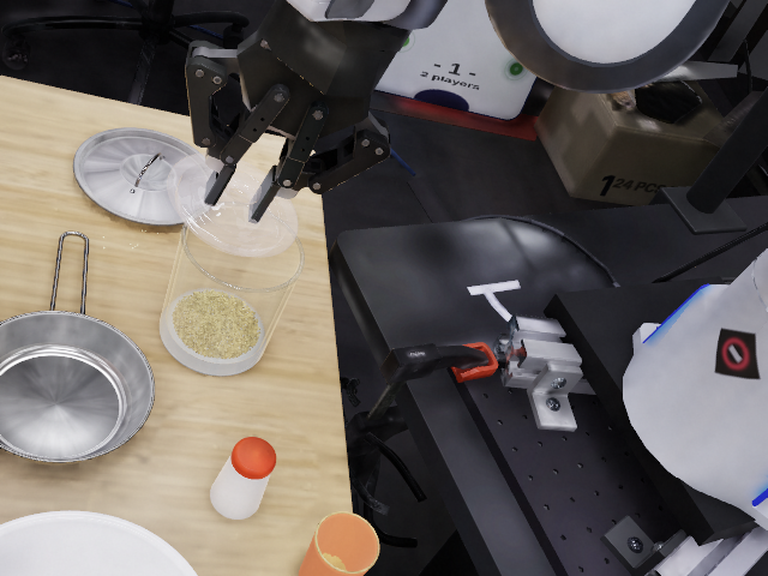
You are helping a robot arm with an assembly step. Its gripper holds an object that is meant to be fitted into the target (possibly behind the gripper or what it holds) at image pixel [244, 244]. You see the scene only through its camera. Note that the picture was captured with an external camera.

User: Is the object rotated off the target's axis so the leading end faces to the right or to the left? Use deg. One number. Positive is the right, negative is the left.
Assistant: -9

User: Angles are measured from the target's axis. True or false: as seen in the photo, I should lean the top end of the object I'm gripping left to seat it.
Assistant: True

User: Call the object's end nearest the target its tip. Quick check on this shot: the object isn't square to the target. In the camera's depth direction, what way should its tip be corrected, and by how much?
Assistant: Away from the camera, 2°

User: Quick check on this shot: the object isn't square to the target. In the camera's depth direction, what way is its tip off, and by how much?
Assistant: Toward the camera, 2°
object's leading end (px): (228, 215)
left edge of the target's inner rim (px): (187, 225)
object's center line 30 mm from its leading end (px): (246, 184)
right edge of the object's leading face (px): (278, 240)
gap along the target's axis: 0.0178 m
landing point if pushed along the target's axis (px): (221, 234)
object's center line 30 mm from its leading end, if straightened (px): (238, 182)
